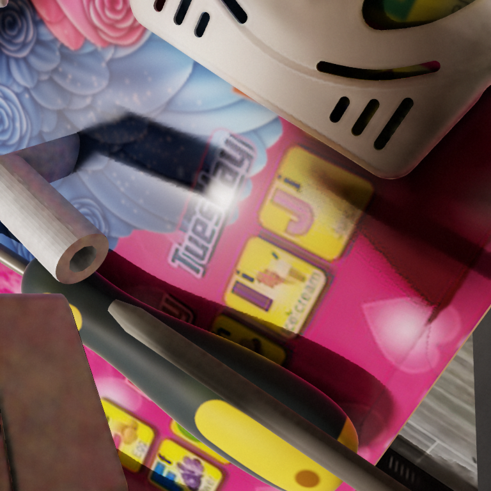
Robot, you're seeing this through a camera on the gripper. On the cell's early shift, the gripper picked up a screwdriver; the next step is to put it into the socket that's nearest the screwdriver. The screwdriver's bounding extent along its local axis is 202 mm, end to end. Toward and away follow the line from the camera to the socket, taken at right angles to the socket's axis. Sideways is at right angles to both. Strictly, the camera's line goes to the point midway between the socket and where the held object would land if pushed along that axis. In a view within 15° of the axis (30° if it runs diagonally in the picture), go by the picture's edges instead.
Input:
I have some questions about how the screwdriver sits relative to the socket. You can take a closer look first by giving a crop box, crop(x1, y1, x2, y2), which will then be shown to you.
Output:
crop(0, 140, 250, 390)
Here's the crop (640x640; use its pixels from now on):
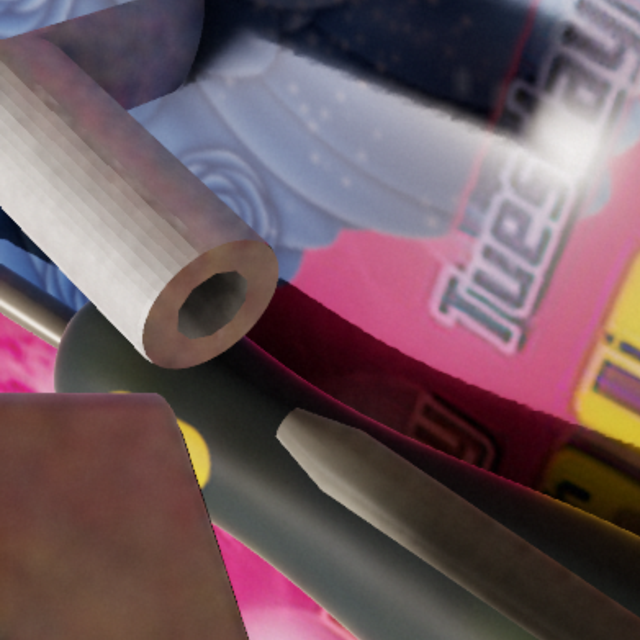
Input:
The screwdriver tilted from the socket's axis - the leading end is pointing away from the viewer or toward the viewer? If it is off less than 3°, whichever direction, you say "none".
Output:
toward
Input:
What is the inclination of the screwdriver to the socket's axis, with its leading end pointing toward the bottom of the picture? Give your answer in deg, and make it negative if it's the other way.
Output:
9.9
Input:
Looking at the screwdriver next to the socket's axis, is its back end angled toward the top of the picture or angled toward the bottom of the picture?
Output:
up
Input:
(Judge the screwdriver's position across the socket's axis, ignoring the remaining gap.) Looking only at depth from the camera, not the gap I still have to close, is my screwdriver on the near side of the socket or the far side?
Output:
It's on the near side.
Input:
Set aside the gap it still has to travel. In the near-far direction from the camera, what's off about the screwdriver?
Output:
It's too near the camera.
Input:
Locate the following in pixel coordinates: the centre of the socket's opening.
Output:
(212,305)
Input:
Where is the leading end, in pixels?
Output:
(287,422)
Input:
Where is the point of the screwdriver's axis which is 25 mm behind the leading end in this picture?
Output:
(522,583)
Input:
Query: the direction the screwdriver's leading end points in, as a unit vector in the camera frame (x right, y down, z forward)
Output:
[-0.83, -0.53, 0.15]
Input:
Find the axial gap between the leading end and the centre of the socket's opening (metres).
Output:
0.023 m
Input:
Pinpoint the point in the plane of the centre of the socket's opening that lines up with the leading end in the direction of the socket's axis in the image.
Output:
(135,269)
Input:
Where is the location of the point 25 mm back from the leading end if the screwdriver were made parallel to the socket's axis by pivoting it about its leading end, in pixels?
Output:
(479,615)
